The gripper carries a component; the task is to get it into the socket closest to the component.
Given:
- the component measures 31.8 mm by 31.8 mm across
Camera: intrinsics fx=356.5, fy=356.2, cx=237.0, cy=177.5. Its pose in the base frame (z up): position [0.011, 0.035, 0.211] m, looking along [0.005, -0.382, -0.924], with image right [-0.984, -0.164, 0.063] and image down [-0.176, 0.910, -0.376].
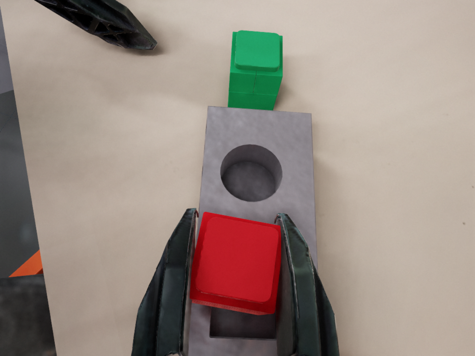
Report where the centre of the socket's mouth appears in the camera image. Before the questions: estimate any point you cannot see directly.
[247, 300]
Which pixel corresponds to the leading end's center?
[231, 273]
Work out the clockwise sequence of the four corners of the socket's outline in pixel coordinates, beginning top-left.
[214, 261], [282, 265], [283, 341], [208, 337]
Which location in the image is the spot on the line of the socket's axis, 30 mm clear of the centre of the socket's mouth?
[254, 295]
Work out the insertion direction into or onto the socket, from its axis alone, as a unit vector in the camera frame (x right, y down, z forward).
[-0.06, 0.38, 0.92]
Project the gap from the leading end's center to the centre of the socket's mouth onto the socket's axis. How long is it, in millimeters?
Hard to tell from nearly end-on: about 0 to 13 mm. A look from the side would help.
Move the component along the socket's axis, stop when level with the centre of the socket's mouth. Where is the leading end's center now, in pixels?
[230, 274]
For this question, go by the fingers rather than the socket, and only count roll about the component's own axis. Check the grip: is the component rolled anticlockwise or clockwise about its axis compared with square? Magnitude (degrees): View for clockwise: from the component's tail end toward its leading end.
8 degrees clockwise
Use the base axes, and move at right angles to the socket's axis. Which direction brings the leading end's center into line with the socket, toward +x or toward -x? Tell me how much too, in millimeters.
10 mm -x
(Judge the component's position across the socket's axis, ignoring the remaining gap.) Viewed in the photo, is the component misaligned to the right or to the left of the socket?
Left
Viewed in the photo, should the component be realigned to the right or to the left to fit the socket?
Right
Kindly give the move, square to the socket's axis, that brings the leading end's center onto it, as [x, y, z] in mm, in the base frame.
[-9.6, 10.1, 0.0]
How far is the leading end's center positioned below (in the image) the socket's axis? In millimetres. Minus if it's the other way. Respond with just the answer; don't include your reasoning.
-12
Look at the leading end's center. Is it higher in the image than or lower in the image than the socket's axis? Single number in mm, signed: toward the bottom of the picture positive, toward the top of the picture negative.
-12
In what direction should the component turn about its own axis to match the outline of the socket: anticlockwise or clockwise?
Anticlockwise
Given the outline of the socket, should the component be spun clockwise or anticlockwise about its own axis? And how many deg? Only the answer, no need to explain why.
7 degrees anticlockwise
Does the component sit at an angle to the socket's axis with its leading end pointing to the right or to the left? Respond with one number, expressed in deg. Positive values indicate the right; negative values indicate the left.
-1
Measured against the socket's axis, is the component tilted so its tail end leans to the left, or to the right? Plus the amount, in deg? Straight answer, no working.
1 degree right
